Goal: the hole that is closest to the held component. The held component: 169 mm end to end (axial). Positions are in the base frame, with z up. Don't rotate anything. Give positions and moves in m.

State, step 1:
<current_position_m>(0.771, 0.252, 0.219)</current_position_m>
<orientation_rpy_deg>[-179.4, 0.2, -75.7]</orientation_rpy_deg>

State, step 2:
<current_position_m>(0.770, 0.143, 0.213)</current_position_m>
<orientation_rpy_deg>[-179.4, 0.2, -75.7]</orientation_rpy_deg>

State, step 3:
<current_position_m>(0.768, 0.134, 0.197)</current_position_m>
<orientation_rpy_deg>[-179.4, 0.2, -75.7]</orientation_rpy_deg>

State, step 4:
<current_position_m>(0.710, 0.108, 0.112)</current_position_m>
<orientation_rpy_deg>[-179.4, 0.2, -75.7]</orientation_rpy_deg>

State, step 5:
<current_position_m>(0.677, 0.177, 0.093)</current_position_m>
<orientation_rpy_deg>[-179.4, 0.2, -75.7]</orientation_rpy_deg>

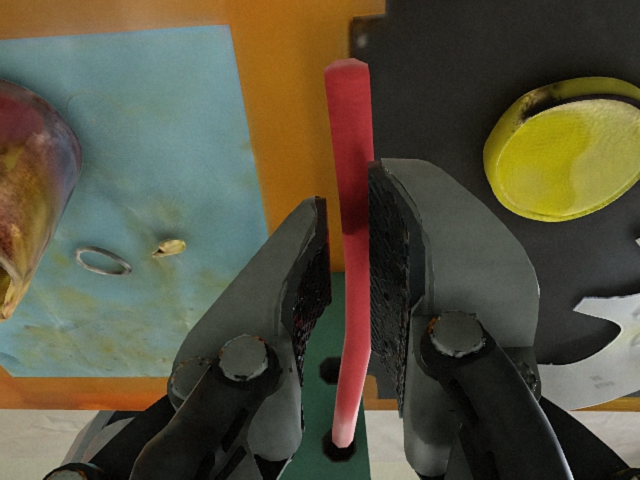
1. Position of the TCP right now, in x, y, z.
(0.677, 0.177, 0.093)

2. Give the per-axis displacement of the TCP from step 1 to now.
(-0.094, -0.075, -0.126)

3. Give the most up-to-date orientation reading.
[-179.4, 0.2, -75.7]
